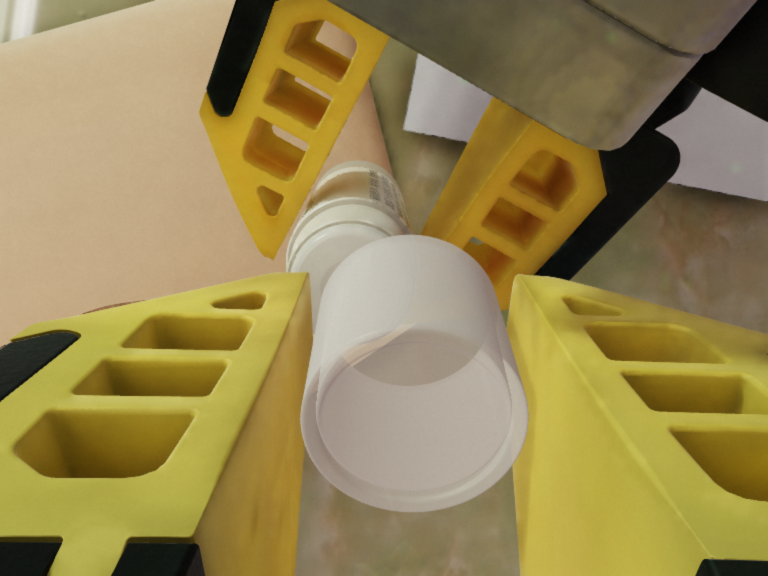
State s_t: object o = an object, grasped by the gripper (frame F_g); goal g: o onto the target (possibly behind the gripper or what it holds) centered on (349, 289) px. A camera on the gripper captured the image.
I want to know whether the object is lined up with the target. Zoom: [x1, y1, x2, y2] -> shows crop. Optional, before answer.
[150, 120, 570, 540]
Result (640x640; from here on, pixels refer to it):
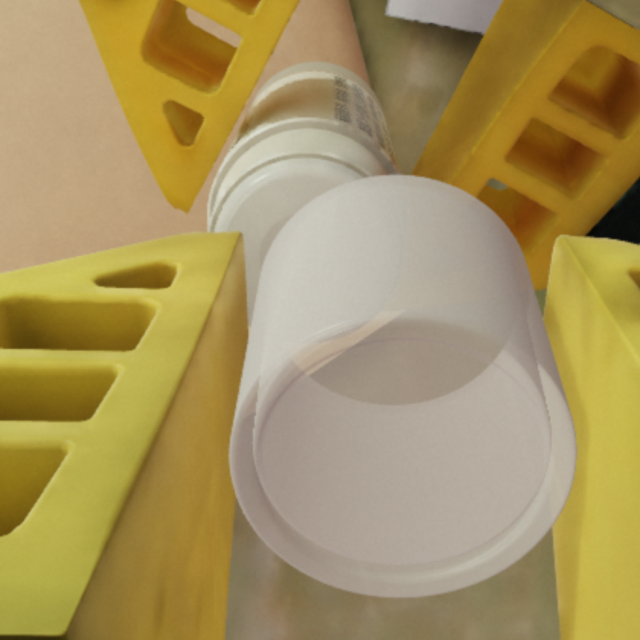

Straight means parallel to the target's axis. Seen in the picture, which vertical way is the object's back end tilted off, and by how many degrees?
Down, 11°

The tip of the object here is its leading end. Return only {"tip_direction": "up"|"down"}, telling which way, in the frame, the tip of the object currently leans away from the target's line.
{"tip_direction": "up"}

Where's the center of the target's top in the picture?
(303, 258)

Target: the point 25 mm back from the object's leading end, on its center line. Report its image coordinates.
(402, 457)

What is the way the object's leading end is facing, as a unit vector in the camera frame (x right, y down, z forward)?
[0.00, -0.44, 0.90]

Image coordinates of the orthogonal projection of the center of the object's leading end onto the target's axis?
(295, 310)

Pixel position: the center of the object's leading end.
(394, 298)

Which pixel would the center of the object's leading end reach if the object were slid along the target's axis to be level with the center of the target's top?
(388, 248)

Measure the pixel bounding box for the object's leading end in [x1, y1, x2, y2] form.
[258, 173, 529, 412]

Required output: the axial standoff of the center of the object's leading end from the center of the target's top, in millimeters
18.6 mm

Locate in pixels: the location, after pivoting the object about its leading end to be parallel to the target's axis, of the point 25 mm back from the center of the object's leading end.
(404, 398)

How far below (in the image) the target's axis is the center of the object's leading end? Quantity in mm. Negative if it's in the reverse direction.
-1.1

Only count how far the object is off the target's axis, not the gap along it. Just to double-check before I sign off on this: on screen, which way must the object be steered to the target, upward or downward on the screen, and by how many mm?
Downward, 1.1 mm
